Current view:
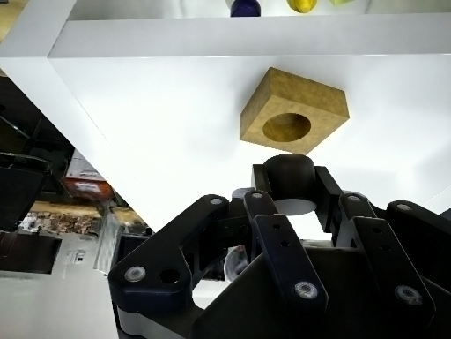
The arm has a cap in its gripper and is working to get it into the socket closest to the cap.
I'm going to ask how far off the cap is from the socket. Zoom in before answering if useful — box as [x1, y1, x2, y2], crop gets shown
[210, 90, 360, 240]
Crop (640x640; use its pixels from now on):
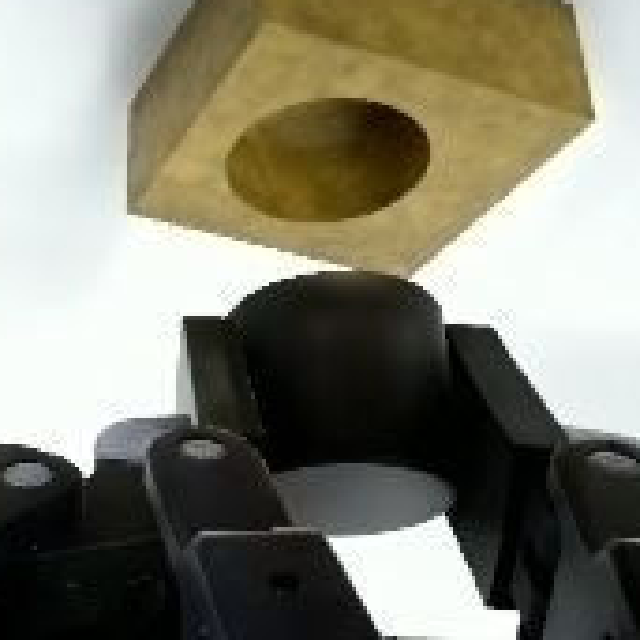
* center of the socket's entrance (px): x=326, y=164
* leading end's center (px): x=330, y=323
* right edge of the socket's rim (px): x=432, y=155
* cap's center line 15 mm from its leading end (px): x=336, y=422
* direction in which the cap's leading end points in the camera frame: [0.05, -0.89, 0.46]
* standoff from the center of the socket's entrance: 30.9 mm
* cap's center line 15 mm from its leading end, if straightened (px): x=336, y=421
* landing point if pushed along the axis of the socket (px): x=319, y=146

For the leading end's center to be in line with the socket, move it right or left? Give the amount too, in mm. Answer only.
0.8 mm right

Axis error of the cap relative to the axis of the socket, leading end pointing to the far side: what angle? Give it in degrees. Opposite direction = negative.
-1

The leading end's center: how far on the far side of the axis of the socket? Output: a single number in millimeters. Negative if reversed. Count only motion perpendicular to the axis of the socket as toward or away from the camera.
-4.8

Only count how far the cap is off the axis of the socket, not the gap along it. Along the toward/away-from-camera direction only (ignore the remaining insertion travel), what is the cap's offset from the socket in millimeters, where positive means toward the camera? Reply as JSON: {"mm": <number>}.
{"mm": 4.8}
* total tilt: 1°
